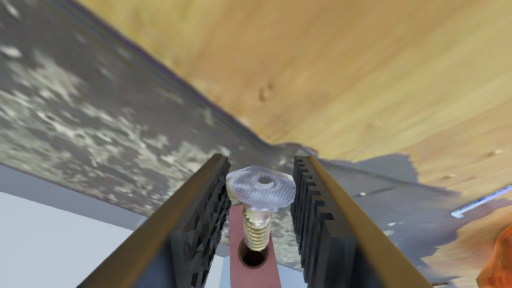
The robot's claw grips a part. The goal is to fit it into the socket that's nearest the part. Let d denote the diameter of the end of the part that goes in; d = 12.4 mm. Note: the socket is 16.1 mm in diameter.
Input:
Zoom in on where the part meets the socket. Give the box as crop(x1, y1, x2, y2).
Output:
crop(200, 148, 340, 288)
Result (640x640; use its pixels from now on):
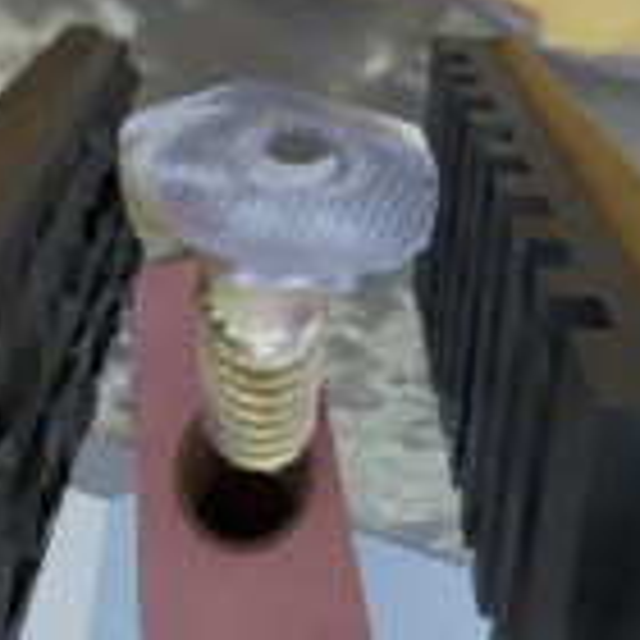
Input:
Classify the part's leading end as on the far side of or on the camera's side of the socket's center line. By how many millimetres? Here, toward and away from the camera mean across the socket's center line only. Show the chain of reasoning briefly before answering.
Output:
Leading end at (259, 413), socket at (244, 469)
Gap along the axis ≈ 22.6 mm
Pushed straight in, it lands at (260, 482)
Its miss has a component of 13.9 px towards the camera
Scale that way ≈ 8.59 px/mm
Offset = 13.9 / 8.59 = 1.6 mm
Answer: 1.6 mm to the camera's side
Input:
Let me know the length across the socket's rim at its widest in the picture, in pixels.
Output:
139
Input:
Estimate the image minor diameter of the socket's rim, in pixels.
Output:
122
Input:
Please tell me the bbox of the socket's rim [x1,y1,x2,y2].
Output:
[183, 403, 305, 542]
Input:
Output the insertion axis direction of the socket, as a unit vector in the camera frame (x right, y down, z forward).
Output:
[0.01, 0.75, 0.66]
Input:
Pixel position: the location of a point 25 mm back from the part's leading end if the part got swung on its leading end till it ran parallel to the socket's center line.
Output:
(258, 304)
